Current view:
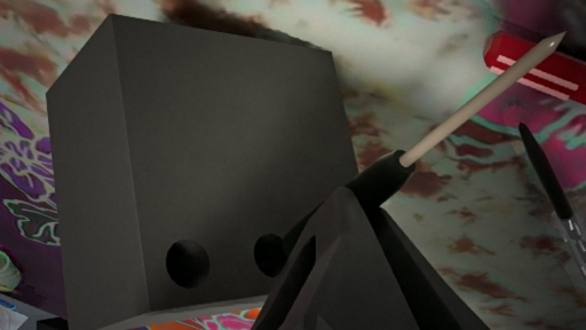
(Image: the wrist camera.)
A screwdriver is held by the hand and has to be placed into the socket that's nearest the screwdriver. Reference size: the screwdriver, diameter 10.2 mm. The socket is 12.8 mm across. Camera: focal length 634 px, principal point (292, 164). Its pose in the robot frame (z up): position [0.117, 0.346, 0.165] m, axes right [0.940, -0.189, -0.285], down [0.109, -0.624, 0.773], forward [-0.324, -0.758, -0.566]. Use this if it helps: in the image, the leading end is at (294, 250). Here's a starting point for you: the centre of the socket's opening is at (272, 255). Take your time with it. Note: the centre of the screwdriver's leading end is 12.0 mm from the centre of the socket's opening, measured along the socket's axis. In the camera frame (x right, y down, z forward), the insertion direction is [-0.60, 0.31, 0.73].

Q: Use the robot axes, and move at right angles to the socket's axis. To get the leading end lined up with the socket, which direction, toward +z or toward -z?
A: -z

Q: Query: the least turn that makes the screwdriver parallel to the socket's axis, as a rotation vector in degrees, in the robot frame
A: [4, -5, -11]

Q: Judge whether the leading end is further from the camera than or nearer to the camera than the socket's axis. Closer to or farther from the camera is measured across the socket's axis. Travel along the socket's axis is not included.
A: nearer

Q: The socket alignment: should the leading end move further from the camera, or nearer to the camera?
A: further

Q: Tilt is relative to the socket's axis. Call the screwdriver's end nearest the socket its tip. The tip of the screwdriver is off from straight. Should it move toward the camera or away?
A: toward

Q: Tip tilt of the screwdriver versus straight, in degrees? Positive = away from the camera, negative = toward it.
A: +3.0°

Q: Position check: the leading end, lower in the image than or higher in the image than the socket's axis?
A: lower

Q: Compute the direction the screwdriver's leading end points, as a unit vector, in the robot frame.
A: [-0.64, -0.76, 0.10]

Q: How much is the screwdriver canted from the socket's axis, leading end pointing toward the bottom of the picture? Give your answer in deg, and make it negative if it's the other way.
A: 11.8

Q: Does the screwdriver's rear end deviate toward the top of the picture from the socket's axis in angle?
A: yes
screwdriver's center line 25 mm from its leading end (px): (344, 210)
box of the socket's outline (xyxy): [254, 233, 290, 277]
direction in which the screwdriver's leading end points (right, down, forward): [-0.48, 0.49, 0.73]
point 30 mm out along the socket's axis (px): (341, 230)
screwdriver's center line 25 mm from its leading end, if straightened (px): (356, 228)
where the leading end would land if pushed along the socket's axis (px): (268, 259)
